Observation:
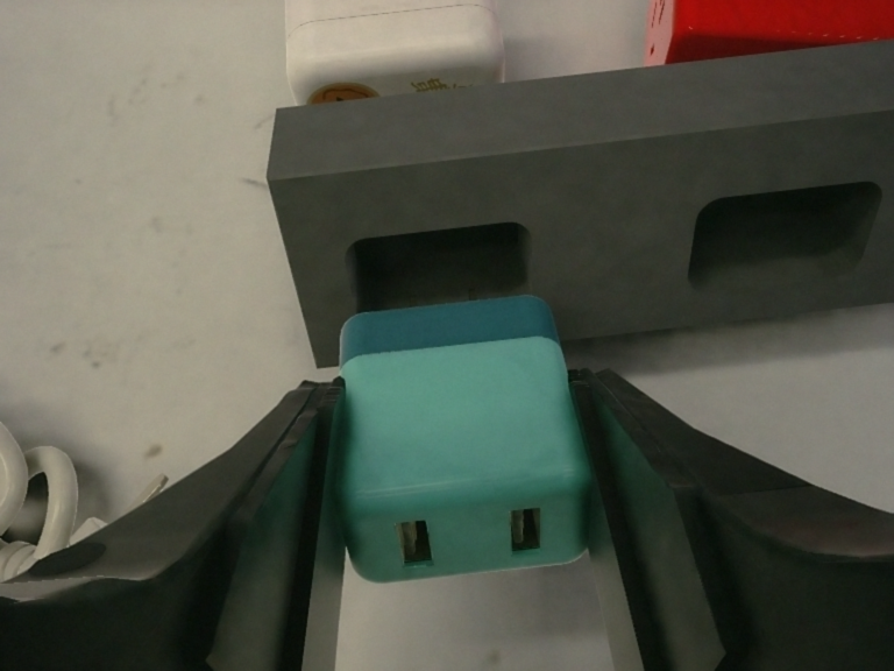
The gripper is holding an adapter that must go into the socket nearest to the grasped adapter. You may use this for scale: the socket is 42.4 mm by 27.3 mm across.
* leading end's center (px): (443, 298)
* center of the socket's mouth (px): (441, 278)
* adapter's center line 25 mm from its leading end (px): (452, 379)
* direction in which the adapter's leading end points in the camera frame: [-0.07, -0.67, 0.74]
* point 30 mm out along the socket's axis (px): (452, 369)
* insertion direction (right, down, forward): [-0.08, -0.67, 0.74]
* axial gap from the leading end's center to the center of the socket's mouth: 12.1 mm
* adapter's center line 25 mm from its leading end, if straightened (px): (453, 379)
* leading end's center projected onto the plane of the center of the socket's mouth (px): (438, 264)
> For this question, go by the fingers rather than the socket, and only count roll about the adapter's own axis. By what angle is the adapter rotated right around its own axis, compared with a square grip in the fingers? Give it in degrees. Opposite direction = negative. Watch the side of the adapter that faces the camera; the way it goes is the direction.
-2
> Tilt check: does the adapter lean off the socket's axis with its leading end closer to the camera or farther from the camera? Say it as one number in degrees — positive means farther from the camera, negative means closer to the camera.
0
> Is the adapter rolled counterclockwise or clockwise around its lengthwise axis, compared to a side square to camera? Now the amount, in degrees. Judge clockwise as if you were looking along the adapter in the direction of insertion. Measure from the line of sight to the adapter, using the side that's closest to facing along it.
0°
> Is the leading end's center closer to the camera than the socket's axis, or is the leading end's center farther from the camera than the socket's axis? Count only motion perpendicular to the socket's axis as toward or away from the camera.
closer
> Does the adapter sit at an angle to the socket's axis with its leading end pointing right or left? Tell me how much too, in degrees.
1° right
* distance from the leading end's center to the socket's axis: 4.2 mm
